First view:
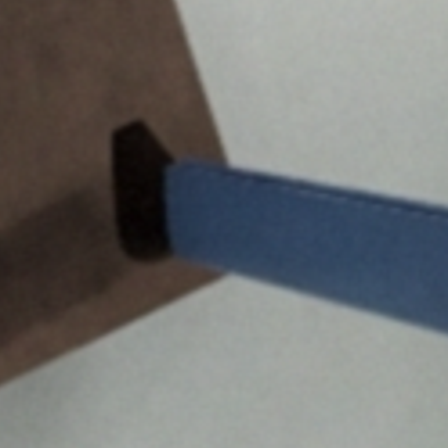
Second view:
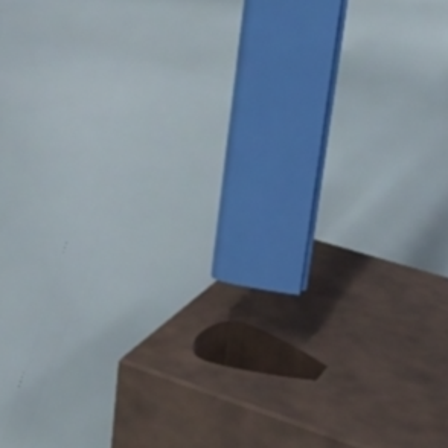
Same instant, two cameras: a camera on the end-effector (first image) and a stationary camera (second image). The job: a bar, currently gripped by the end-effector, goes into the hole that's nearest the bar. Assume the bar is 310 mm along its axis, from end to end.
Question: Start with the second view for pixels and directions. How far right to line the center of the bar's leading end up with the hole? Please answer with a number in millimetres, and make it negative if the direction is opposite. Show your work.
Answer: Leading end at (257, 280), hole at (259, 352)
Gap along the axis ≈ 9.7 mm
Pushed straight in, it lands at (249, 345)
Its miss has a component of 11.4 px left
Scale that way ≈ 7.44 px/mm
Offset = 11.4 / 7.44 = 1.5 mm
So: 1.5

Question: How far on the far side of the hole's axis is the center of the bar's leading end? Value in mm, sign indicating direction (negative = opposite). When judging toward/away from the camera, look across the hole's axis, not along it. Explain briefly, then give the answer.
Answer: The second view: leading end at (257, 280), hole at (259, 352)
The first view: leading end at (190, 210), hole at (149, 191)
Let g be the gap along the axis, d the offset away from the second view's camera, and s the offset to the right in the second view
s ≈ -1.5 mm
In the second view it looks 9.2 mm out along the axis: 0.87 g + 0.49 d = 9.2
In the first view it looks 4.8 mm out along the axis: 0.51 g - 0.63 d - 0.58 s = 4.8
Solving: g = 9.7 mm, d = 1.6 mm
So: 1.6

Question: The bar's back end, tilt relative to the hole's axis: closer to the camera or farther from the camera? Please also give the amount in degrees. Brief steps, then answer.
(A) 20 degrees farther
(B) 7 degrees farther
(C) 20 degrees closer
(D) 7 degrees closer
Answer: Leading end at (257, 280)
20 mm back along its center line: (277, 133)
If it were straight, that would be at (276, 138)
The difference has a component of 6.1 px farther from the camera
At about 2.43 px/mm, that's 6.1 / 2.43 = 2.5 mm
Its back end leans asin(2.5 / 20) = 7° that way, so its leading end points closer to the camera
So: B

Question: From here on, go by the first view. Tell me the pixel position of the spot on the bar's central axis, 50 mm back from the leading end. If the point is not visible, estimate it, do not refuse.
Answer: (414, 263)

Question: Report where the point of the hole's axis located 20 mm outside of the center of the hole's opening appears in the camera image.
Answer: (237, 194)

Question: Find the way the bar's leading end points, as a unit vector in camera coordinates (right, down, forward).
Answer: [-0.55, -0.17, 0.82]

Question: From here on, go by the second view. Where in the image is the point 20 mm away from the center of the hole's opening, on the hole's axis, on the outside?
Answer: (278, 215)

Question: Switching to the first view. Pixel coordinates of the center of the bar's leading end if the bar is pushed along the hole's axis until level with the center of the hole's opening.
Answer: (148, 209)

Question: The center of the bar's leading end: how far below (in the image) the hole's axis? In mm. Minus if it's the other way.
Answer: 2.2
